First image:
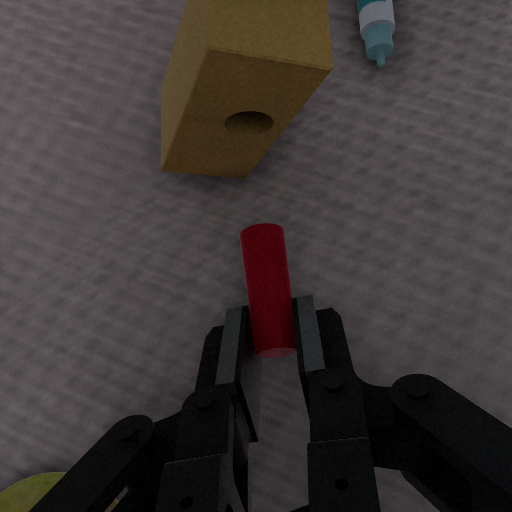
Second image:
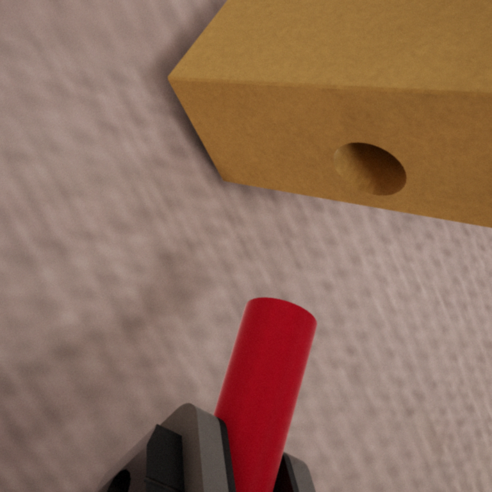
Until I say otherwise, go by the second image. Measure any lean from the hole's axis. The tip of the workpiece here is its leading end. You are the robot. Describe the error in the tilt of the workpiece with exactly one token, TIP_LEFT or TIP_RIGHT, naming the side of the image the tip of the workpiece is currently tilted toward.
TIP_LEFT
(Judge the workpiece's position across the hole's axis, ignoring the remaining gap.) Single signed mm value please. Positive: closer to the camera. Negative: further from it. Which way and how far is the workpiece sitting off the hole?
-7
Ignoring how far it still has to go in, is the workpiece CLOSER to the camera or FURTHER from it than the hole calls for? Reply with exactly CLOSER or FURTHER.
FURTHER
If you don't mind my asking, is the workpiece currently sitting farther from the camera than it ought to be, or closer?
farther
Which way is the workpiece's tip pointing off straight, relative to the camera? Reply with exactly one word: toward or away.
away
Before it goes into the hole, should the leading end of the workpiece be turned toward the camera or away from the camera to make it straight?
toward
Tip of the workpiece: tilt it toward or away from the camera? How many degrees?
Toward, 5°
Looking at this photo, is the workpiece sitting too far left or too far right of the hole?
It's sitting too far left.
